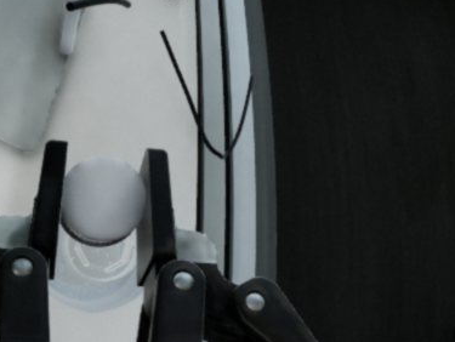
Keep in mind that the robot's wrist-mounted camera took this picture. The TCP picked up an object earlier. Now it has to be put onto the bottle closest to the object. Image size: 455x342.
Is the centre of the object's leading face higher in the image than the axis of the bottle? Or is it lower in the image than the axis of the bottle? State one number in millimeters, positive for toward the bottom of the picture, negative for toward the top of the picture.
-12.1
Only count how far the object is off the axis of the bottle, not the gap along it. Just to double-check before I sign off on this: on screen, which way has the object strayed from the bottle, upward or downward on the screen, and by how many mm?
Upward, 12.1 mm
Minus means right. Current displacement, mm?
4.5 mm
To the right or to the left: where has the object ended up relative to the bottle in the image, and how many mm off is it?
To the left, 4.5 mm
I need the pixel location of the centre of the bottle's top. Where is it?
[105, 244]
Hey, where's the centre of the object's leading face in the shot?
[98, 204]
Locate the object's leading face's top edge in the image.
[98, 163]
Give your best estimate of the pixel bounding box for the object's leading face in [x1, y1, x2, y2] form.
[56, 163, 140, 247]
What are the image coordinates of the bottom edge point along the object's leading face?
[99, 247]
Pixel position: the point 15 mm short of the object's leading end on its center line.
[103, 198]
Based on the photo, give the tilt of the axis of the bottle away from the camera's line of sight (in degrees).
6°
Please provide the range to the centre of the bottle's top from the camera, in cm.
17.5 cm
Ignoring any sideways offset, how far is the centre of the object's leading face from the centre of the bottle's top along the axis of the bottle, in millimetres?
Hard to tell from nearly end-on: about 17 to 36 mm. A side view would settle it.
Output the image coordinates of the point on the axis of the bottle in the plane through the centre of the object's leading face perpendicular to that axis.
[113, 242]
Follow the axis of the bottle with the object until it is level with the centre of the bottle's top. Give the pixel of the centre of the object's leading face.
[92, 213]
